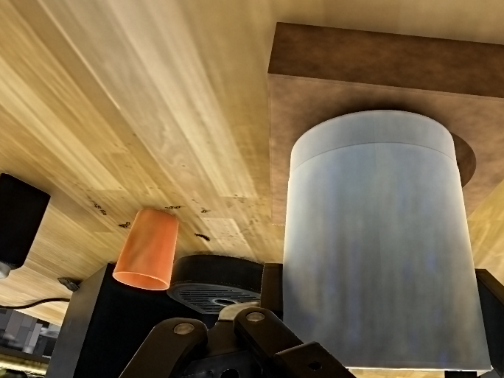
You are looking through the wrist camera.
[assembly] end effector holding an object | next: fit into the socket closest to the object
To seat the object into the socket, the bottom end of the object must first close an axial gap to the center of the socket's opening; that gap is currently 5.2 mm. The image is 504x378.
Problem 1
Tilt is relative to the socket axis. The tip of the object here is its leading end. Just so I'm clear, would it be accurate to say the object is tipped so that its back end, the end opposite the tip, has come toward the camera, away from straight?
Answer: No
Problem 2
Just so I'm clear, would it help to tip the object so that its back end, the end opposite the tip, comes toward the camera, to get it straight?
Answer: Yes
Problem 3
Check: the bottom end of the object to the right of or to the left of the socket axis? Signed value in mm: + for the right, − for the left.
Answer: -10.2
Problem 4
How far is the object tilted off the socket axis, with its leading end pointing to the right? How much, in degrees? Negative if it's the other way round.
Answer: -5
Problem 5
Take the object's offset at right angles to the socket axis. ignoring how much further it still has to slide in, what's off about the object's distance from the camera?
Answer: it's too close
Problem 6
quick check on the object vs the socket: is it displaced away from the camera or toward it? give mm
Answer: toward the camera, 21.2 mm
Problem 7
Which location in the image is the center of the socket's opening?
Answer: (392, 171)
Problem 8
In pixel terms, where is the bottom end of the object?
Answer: (369, 153)
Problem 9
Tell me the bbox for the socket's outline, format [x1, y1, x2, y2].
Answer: [317, 122, 475, 208]
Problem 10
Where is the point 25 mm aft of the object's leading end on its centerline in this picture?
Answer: (371, 211)
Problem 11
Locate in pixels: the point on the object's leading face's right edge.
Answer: (452, 147)
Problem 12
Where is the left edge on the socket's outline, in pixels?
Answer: (317, 171)
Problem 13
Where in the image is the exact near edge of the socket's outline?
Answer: (397, 121)
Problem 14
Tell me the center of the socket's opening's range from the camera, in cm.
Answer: 20.0 cm
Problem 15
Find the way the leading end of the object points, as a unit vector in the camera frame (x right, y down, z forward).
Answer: [0.02, -0.96, 0.29]
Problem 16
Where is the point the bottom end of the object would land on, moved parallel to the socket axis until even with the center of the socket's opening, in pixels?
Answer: (369, 143)
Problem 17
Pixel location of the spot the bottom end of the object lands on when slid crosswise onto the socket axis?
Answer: (392, 181)
